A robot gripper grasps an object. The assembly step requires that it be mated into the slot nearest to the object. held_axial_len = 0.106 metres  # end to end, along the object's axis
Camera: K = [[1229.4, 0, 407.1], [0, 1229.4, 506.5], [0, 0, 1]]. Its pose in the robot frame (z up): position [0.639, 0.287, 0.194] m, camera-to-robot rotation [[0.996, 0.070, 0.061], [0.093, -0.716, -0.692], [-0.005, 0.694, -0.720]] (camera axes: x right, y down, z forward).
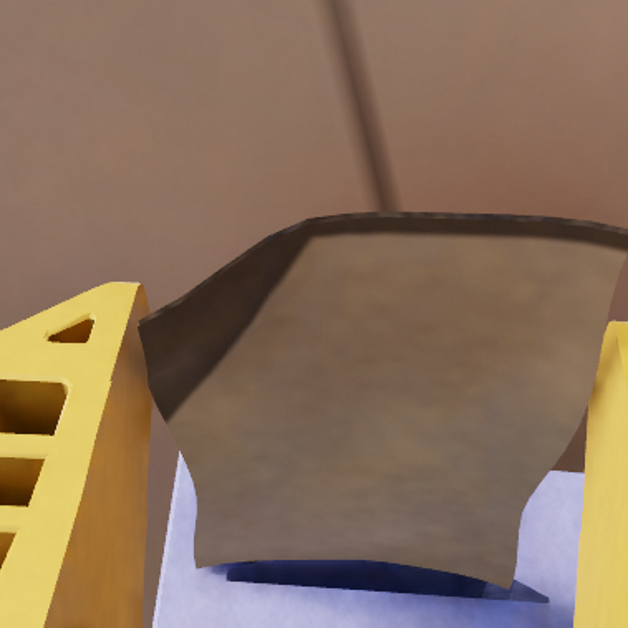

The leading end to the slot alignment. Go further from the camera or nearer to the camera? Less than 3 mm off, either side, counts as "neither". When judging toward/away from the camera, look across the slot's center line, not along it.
neither
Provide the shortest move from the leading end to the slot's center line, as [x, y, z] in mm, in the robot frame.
[6.5, -0.2, 0.9]
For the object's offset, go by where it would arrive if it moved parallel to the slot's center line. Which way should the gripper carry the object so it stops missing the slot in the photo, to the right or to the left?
It should carry it to the right.
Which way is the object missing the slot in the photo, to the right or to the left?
It's missing it to the left.
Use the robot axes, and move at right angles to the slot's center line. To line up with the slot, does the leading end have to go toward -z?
no
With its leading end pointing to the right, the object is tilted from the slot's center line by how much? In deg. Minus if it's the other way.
-1
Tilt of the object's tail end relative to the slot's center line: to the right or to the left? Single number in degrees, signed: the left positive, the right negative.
-1
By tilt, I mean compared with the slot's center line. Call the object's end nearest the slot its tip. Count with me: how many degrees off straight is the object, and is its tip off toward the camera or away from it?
8 degrees, away from the camera.
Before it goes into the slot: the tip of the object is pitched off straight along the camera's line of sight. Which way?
Away from the lens
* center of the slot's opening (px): [389, 575]
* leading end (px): [354, 568]
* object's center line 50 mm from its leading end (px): [372, 448]
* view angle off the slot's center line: 28°
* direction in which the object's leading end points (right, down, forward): [-0.09, 0.39, 0.92]
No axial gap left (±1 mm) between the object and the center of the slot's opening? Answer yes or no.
yes
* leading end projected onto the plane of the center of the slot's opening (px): [354, 569]
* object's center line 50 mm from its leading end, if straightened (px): [371, 406]
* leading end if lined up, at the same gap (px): [389, 575]
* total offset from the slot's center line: 6.6 mm
